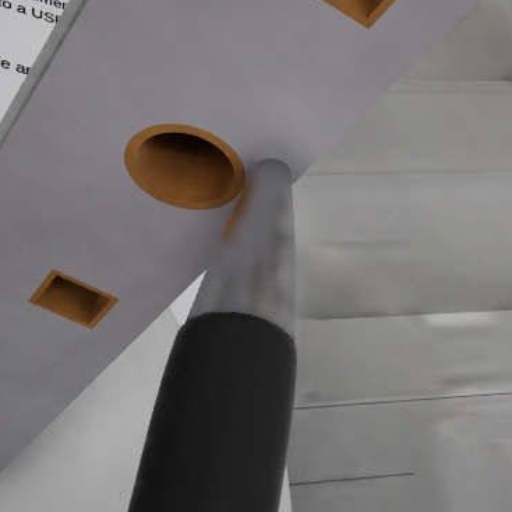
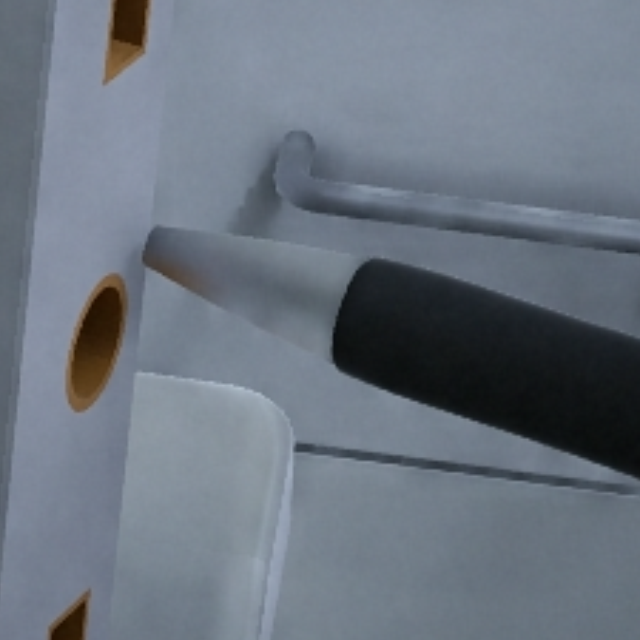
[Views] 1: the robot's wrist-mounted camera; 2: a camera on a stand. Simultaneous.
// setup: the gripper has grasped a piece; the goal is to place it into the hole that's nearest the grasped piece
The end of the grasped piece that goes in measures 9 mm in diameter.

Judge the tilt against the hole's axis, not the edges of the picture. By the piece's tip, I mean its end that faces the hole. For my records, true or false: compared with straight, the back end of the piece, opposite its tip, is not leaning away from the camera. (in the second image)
False

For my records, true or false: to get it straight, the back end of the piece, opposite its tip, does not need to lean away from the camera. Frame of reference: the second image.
True

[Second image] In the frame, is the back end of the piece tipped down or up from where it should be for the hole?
down

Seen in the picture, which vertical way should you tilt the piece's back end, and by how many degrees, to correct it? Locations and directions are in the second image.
Up, 2.7°

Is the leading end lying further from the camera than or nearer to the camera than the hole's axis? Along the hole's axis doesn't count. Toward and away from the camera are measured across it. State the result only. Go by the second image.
Further

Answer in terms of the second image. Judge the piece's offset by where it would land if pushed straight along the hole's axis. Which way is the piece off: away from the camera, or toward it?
away
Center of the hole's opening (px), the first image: (184, 168)
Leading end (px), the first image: (273, 170)
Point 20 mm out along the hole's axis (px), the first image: (133, 342)
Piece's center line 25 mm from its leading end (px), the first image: (222, 419)
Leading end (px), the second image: (150, 245)
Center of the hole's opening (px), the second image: (96, 342)
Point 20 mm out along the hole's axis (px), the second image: (318, 406)
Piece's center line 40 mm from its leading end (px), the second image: (600, 394)
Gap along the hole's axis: 1.4 mm
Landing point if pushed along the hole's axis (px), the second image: (135, 240)
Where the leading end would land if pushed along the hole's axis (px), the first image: (275, 159)

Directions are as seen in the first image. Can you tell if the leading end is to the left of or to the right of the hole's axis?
Right
